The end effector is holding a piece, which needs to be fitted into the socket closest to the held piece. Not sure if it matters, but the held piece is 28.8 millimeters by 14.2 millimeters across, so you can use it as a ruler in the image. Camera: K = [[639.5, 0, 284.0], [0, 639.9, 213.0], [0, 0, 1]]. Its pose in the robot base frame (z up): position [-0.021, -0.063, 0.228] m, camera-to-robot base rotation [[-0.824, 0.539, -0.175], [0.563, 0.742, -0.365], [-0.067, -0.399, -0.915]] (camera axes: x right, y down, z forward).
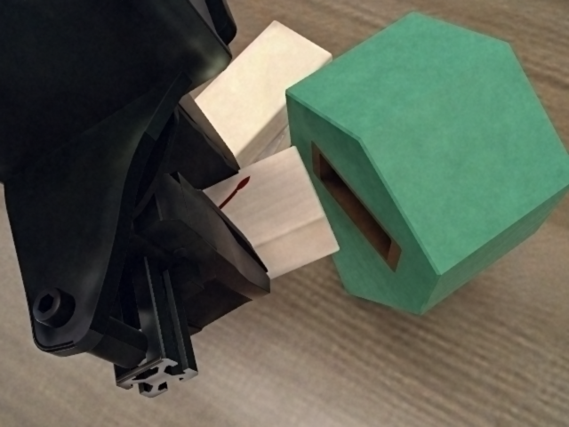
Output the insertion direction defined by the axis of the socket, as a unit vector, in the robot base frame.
[-1.00, 0.00, 0.00]
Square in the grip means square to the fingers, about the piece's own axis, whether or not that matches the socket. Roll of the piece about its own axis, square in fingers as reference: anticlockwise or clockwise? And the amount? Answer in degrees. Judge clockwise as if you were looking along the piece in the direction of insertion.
11° anticlockwise
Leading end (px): (317, 195)
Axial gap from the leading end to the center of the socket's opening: 6.2 mm
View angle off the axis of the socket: 74°
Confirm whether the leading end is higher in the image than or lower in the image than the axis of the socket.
Higher
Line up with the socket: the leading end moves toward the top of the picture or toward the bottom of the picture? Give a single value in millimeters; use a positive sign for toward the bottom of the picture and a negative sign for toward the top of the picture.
7.5
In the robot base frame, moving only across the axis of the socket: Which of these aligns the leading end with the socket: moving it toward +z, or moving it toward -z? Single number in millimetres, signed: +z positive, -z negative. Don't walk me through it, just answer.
-2.1
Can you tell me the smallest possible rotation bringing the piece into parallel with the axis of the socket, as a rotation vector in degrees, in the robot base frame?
[0, -9, 14]
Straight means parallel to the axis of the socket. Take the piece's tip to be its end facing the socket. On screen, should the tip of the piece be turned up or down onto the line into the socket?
up
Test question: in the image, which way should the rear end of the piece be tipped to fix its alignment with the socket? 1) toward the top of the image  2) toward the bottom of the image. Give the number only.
2
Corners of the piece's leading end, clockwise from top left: (294, 143), (311, 180), (341, 251), (324, 214)
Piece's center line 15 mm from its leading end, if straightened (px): (268, 227)
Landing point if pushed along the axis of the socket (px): (336, 182)
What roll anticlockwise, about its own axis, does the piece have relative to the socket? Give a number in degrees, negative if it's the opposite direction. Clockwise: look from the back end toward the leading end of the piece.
24
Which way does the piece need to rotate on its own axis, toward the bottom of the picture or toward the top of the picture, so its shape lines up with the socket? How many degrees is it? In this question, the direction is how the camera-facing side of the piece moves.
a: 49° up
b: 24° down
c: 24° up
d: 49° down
b
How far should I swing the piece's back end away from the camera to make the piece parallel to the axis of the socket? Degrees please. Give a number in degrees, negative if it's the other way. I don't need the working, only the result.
-14
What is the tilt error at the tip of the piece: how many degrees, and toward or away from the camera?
14° toward the camera
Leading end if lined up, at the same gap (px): (333, 220)
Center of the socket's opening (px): (353, 207)
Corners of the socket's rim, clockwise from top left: (319, 152), (391, 240), (386, 261), (320, 178)
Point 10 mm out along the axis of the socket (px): (321, 228)
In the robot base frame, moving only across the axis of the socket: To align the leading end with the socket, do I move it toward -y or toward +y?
+y
